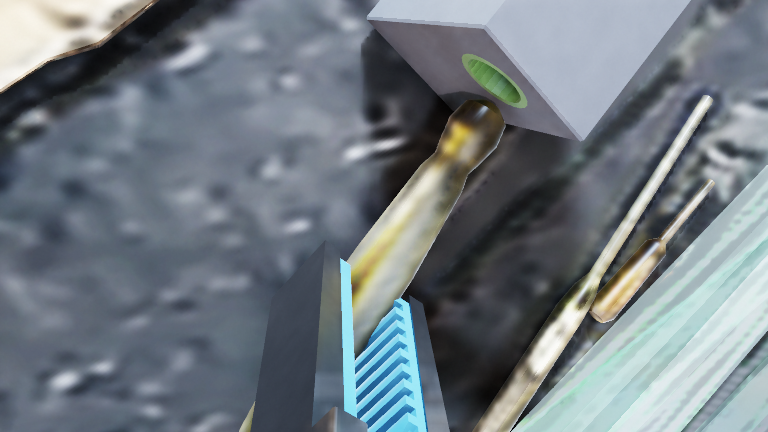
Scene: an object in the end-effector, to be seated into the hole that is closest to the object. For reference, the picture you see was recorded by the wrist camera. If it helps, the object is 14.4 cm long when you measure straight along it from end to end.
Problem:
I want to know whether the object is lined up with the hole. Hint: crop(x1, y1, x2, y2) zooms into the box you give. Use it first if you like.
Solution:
crop(320, 20, 560, 260)
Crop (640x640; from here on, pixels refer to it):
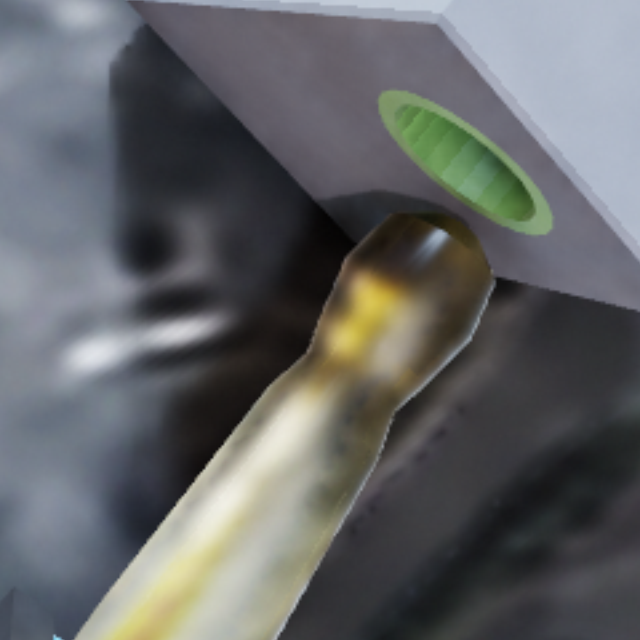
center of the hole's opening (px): [464, 163]
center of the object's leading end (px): [456, 229]
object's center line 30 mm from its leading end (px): [228, 560]
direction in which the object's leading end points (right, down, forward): [0.57, -0.82, 0.10]
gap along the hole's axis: 1.2 mm
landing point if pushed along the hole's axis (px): [466, 217]
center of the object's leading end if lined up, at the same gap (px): [454, 176]

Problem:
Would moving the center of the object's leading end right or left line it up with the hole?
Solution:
left

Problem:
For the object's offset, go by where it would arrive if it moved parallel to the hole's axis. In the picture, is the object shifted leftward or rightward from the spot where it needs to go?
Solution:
It's shifted rightward.

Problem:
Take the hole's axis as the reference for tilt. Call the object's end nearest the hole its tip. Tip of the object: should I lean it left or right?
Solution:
Right.

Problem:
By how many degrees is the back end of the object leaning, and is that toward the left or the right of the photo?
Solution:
3°, toward the right.

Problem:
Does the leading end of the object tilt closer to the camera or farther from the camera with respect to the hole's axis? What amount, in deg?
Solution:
closer, 1°

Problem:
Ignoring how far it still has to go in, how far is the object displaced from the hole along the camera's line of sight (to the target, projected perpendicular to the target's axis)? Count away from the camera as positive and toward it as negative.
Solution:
+9.7 mm

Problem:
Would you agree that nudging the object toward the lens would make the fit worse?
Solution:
No
